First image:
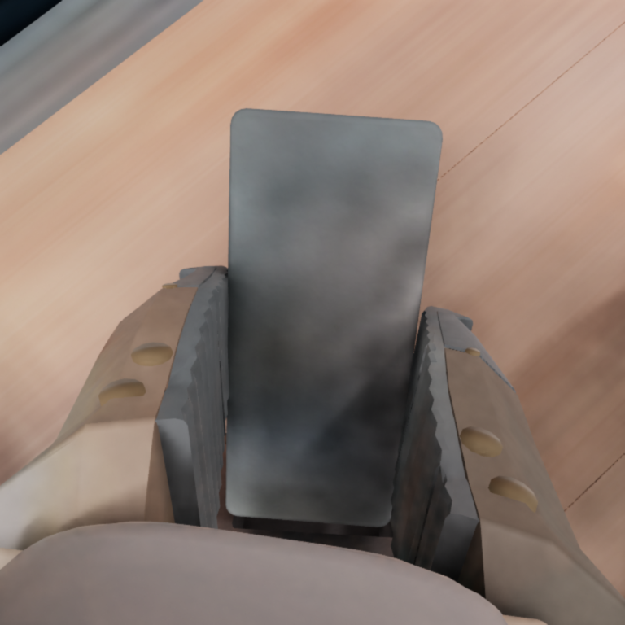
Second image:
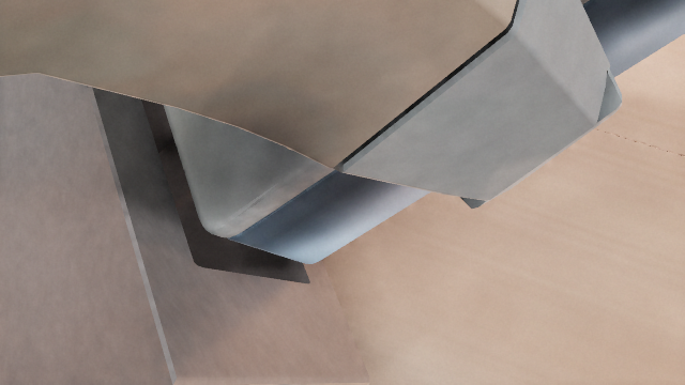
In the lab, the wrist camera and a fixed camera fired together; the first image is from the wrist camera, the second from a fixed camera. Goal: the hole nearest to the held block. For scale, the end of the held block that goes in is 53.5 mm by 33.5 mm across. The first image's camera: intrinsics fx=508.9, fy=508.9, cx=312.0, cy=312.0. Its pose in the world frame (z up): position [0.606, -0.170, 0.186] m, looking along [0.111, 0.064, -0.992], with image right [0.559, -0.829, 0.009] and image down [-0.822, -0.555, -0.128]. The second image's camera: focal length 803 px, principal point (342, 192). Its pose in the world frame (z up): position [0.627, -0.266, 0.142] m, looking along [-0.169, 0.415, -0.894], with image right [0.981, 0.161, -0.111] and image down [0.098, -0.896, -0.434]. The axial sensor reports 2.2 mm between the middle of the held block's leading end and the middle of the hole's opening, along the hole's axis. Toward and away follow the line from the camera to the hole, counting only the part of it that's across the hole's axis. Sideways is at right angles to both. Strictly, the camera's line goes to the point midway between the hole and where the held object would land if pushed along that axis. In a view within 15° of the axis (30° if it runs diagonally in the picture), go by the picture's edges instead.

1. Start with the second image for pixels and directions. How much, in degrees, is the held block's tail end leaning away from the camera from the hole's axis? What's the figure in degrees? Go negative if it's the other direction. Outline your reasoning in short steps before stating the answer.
If it were straight, the held block would be seen about 62° from end-on
It's seen about 65° from end-on
Its tail end leans 65 - 62 = 3° away from the camera, so its leading end points towards the camera
Final answer: 3
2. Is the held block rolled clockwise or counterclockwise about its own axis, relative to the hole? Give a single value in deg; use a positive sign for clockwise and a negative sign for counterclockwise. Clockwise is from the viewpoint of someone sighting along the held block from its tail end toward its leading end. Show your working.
Across its leading end, its midline runs from (188, 55) to (256, 253)
Matched to the hole, that would run from (186, 54) to (258, 254)
So it's rolled about 1° clockwise
Final answer: 1
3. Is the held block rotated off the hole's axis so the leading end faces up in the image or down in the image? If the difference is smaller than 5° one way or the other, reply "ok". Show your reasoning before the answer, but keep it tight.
Leading end at (219, 147)
10 mm back along its center line: (256, 121)
If it were straight, that would be at (253, 119)
The difference has a component of 2.8 px down in the image
At about 4.98 px/mm, that's 2.8 / 4.98 = 0.6 mm
Its tail end leans asin(0.6 / 10) = 3° that way, so its leading end points up in the image
Final answer: ok
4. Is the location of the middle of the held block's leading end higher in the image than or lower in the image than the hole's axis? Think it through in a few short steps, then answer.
Leading end at (219, 147), hole at (217, 162)
Gap along the axis ≈ 2.2 mm
Pushed straight in, it lands at (212, 153)
Its miss has a component of 10.4 px up in the image
Scale that way ≈ 4.85 px/mm
Offset = 10.4 / 4.85 = 2.1 mm
Final answer: Higher
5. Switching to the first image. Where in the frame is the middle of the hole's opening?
(315, 494)
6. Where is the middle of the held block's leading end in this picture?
(309, 490)
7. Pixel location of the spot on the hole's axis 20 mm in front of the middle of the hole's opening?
(319, 448)
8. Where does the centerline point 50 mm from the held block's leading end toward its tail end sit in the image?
(319, 359)
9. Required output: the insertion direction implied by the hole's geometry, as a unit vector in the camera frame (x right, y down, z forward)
[-0.06, 0.92, 0.39]
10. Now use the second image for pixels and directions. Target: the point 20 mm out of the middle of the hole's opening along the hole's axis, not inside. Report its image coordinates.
(286, 107)
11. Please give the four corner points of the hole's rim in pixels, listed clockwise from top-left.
(121, 38), (233, 86), (311, 284), (195, 266)
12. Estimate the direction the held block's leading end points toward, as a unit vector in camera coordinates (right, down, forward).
[-0.79, 0.51, 0.33]
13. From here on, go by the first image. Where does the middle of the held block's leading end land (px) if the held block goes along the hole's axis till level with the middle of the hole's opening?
(308, 495)
